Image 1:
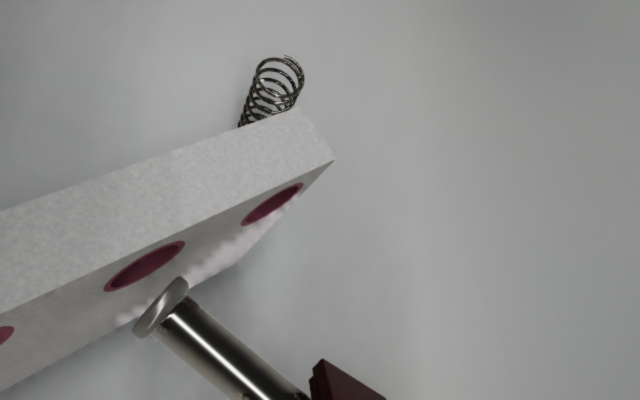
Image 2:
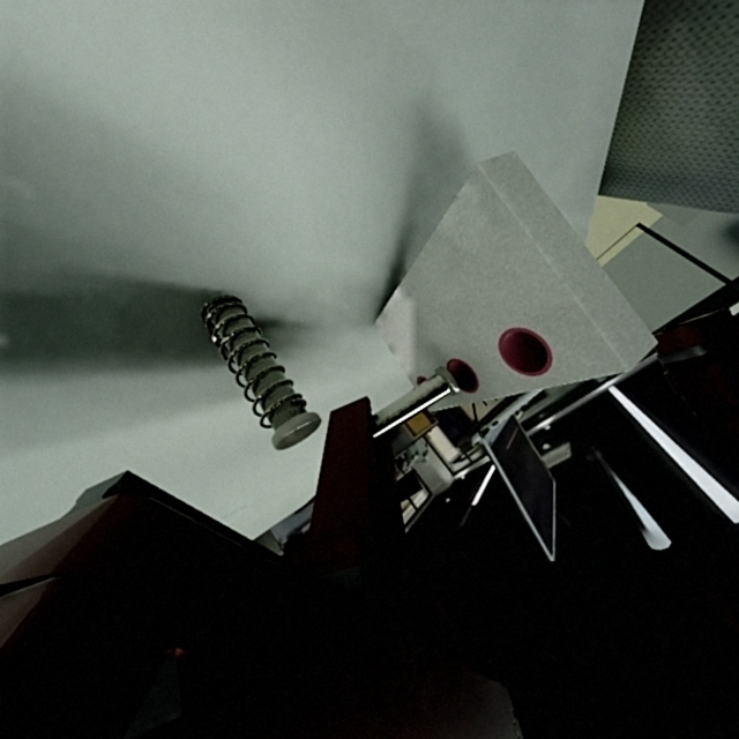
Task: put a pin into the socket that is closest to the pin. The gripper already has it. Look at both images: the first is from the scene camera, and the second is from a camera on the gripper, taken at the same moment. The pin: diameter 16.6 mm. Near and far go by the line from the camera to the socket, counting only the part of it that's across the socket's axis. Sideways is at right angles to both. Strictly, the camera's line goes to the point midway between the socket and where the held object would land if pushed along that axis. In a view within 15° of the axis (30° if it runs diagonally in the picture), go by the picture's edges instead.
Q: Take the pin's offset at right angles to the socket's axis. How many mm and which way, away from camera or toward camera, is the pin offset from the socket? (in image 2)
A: 2.1 mm toward the camera.
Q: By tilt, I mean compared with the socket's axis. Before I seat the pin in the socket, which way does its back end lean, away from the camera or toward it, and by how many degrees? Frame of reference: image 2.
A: Away from the camera, by 19 degrees.
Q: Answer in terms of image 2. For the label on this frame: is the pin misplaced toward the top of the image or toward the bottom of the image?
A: Top
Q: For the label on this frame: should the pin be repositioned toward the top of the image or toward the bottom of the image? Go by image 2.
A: Bottom
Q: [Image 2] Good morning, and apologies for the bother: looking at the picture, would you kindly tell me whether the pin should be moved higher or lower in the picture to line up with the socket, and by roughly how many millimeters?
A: Lower, by 2.3 mm
